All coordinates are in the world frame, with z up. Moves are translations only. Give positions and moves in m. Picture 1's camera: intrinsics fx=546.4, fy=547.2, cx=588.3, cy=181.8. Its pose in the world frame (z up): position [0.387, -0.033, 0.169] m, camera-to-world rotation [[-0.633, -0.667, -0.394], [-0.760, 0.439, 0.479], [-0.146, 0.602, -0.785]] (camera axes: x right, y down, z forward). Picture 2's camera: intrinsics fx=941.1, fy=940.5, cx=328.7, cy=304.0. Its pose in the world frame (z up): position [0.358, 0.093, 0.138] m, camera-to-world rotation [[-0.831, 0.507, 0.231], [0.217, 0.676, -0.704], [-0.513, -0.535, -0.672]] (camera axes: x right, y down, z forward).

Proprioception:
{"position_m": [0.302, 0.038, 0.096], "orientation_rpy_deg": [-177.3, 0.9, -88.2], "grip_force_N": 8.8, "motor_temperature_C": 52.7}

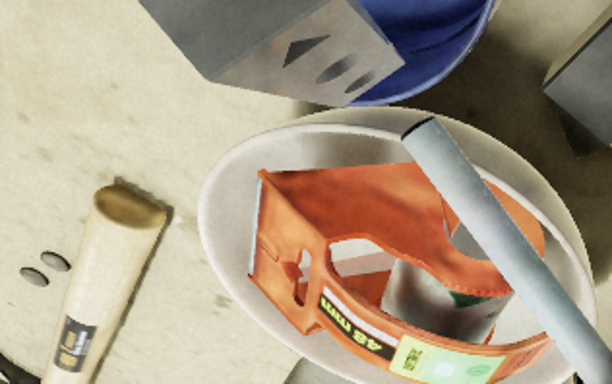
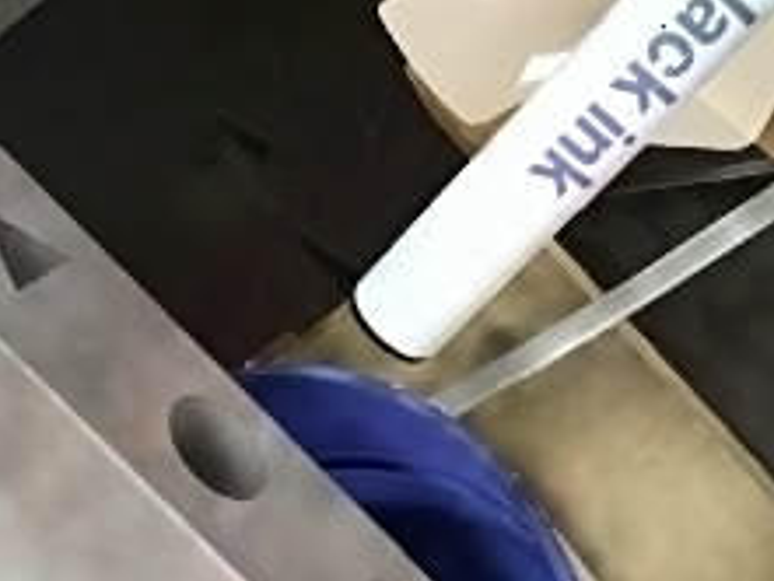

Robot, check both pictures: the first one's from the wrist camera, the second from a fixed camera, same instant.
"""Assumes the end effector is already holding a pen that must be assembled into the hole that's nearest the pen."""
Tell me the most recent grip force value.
8.8 N

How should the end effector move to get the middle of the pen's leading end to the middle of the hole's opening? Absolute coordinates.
[0.319, 0.040, 0.096]
